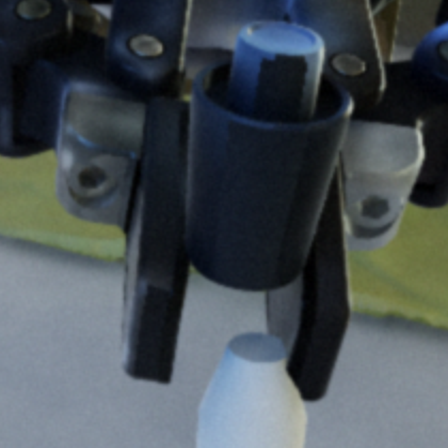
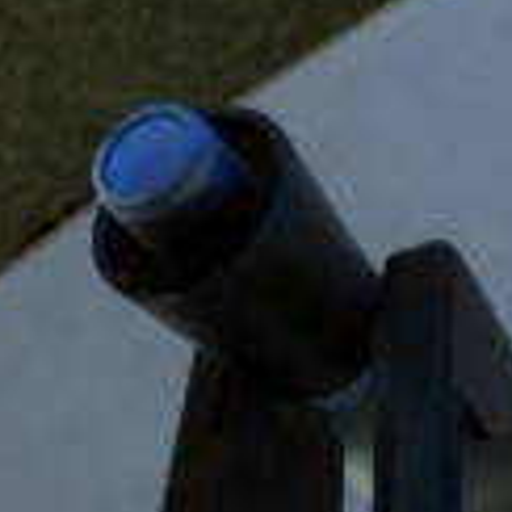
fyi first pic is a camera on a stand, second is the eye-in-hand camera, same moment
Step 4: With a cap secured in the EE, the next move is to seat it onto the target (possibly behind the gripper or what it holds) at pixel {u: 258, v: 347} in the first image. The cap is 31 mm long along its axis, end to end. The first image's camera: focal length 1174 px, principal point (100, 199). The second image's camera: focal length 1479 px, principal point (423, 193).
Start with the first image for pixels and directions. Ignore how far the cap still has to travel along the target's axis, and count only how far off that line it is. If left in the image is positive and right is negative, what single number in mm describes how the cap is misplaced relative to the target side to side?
+3 mm

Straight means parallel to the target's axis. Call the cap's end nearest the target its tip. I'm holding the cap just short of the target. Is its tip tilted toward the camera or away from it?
Away from the camera.

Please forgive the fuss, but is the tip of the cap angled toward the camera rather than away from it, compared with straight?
No

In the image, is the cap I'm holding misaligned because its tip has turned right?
No
